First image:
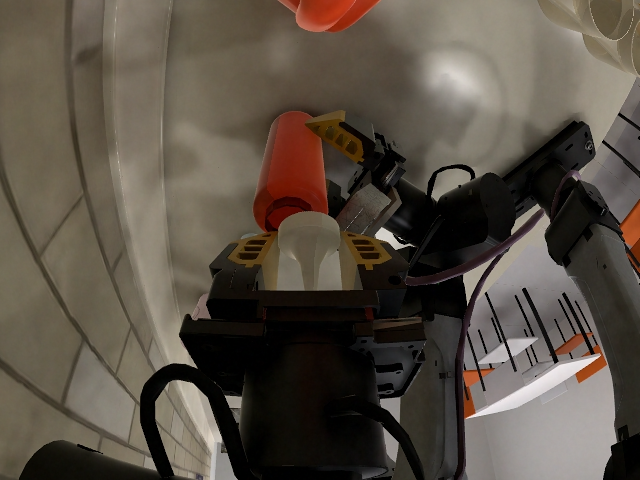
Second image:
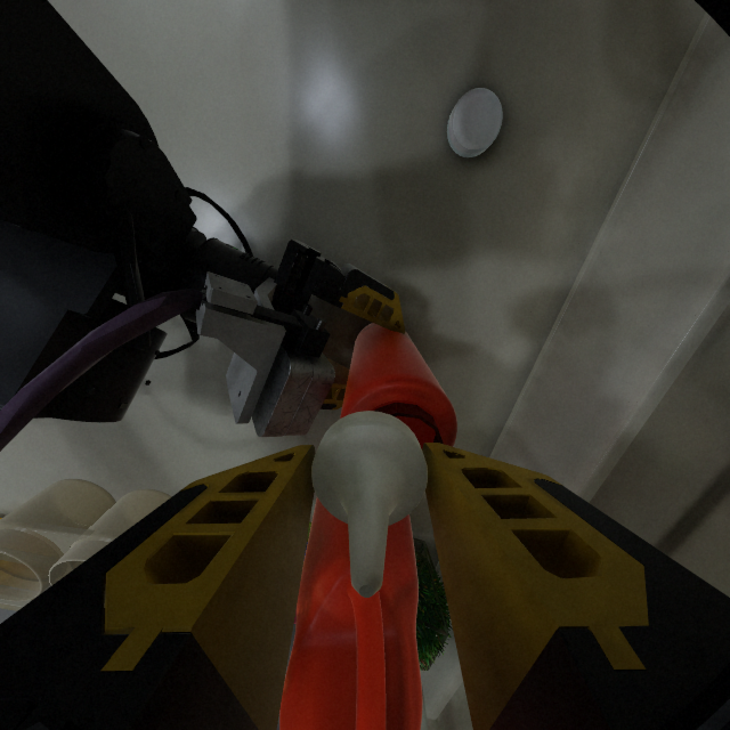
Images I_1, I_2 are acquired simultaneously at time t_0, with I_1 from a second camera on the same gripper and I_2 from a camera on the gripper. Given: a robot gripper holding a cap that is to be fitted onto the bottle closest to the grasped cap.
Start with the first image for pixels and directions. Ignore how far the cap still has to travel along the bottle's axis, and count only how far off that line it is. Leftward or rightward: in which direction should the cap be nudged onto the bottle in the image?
Leftward
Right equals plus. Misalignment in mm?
12.9 mm
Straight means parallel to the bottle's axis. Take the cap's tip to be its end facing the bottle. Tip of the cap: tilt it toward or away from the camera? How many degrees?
Away, 11°
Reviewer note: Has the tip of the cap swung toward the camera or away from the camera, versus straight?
The tip has swung 11° toward the camera.
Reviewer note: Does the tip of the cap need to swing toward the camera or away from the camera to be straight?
The tip needs to swing 11° away from the camera.
